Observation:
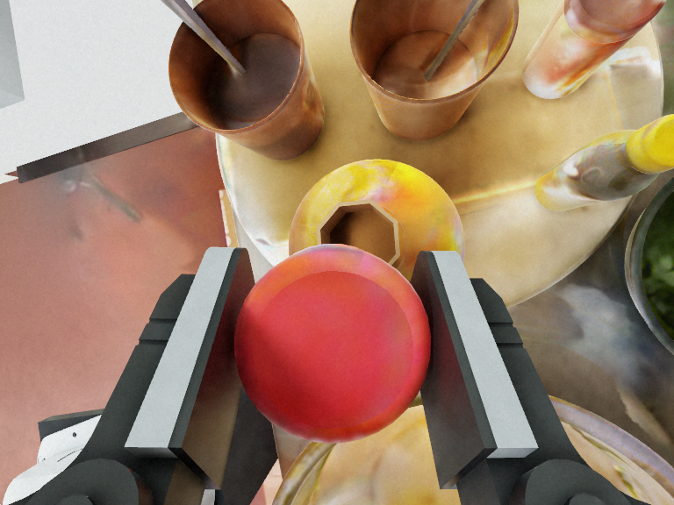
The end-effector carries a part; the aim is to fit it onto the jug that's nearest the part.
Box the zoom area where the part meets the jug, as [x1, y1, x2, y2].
[150, 150, 490, 490]
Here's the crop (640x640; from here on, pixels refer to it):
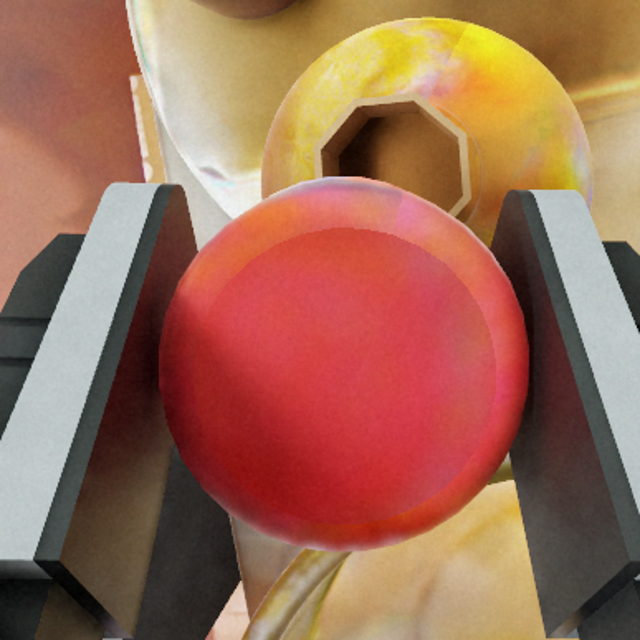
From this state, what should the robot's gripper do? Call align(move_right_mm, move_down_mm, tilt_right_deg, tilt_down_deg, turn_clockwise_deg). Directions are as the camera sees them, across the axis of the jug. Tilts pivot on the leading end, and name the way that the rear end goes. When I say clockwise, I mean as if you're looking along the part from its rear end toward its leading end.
align(1.5, -19.8, -12, -4, 0)
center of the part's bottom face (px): [343, 316]
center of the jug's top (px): [390, 172]
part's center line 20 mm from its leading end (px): [346, 370]
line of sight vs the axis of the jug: 7.8°
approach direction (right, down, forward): [0.19, 0.01, 0.98]
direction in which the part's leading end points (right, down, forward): [-0.03, -0.06, 1.00]
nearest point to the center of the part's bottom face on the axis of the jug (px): [355, 160]
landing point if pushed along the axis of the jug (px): [382, 281]
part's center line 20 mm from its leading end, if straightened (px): [300, 355]
